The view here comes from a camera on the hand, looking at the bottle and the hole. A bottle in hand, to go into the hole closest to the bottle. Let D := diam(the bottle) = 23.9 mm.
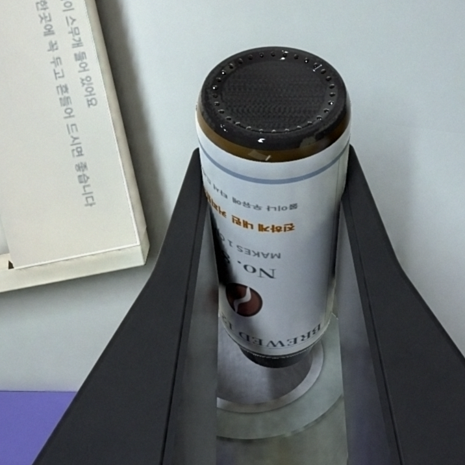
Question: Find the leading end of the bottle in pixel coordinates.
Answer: [275, 332]
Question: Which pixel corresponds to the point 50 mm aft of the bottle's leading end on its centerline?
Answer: [274, 180]
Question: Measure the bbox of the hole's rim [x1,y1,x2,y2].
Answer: [189, 309, 313, 403]
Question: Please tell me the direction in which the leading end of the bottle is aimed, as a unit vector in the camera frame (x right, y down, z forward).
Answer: [0.01, 0.64, 0.77]
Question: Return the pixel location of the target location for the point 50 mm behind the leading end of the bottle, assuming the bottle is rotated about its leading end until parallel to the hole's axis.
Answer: [271, 139]
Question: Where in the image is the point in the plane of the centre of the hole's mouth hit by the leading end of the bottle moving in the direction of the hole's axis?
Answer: [276, 370]
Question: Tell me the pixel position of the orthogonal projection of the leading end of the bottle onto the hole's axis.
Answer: [249, 315]
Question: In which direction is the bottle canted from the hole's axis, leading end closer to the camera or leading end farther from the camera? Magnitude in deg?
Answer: Farther, 13°
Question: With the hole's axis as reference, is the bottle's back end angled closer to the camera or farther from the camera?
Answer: Closer
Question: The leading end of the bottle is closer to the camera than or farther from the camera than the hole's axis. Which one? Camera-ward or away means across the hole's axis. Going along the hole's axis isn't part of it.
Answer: Closer
